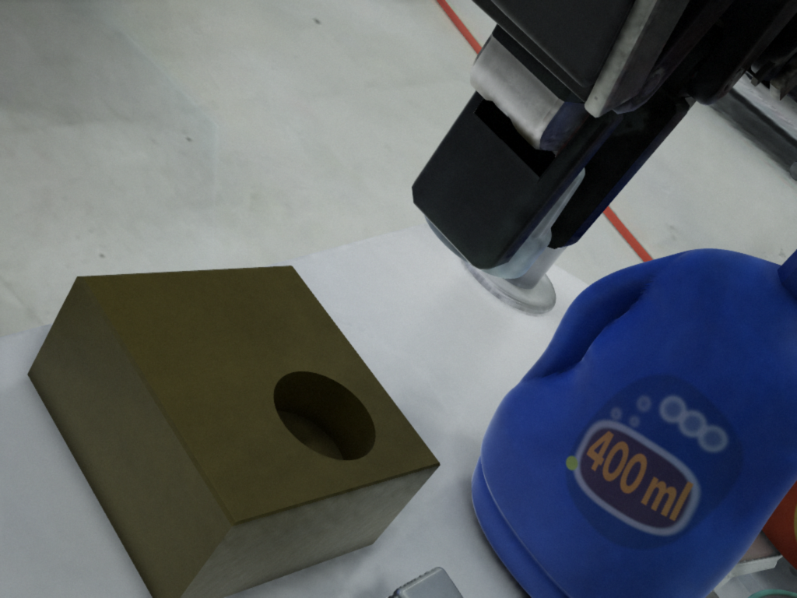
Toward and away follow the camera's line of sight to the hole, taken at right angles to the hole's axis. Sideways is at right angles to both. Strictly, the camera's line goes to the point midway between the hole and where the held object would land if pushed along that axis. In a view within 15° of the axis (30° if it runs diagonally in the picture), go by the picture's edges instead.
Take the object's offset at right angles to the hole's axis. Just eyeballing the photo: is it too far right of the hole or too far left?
It's too far right.
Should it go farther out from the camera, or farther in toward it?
Farther out from the camera, 5.4 mm.
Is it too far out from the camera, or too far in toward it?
Too far in toward the camera, 5.4 mm.
